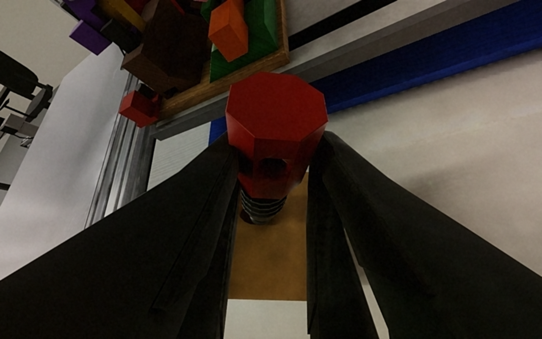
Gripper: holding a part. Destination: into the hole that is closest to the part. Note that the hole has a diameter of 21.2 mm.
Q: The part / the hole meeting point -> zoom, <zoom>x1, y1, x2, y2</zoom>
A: <zoom>190, 120, 360, 290</zoom>
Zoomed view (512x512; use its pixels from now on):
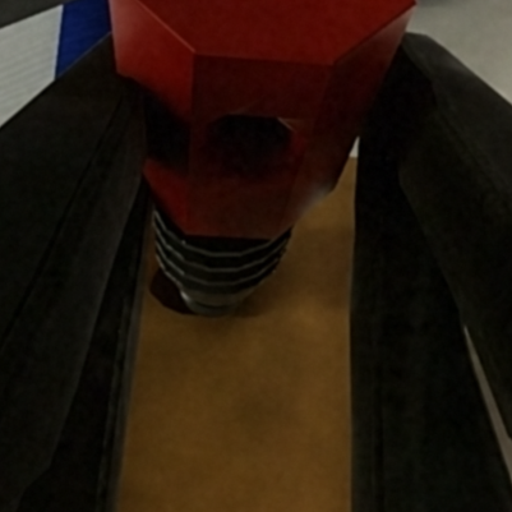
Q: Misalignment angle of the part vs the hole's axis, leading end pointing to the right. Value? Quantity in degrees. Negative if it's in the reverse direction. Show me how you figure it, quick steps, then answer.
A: Leading end at [212, 287]
50 mm back along its center line: [236, 133]
If it were straight, that would be at [229, 190]
The difference has a component of 6.1 px to the right
At about 8.77 px/mm, that's 6.1 / 8.77 = 0.7 mm
Its tail end leans asin(0.7 / 50) = 1° that way, so its leading end points to the left
So: -1
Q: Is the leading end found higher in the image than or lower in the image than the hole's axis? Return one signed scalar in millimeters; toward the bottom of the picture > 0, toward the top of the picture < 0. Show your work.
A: Leading end at [212, 287], hole at [196, 258]
Gap along the axis ≈ 1.4 mm
Pushed straight in, it lands at [212, 288]
Its miss has a component of 30.0 px toward the bottom of the picture
Scale that way ≈ 5.3 px/mm
Offset = 30.0 / 5.3 = 5.7 mm
So: 5.7
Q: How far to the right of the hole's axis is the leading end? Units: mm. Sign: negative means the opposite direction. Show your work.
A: Leading end at [212, 287], hole at [196, 258]
Gap along the axis ≈ 1.4 mm
Pushed straight in, it lands at [212, 288]
Its miss has a component of 16.3 px to the right
Scale that way ≈ 5.35 px/mm
Offset = 16.3 / 5.35 = 3.0 mm
So: 3.0
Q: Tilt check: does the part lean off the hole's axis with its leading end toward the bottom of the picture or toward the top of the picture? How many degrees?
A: down, 8°
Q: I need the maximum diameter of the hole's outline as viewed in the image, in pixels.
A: 112 px
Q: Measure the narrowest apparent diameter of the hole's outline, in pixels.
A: 108 px
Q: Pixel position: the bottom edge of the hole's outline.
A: [194, 315]
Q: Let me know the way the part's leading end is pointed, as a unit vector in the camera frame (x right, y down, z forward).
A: [-0.10, 0.54, 0.83]
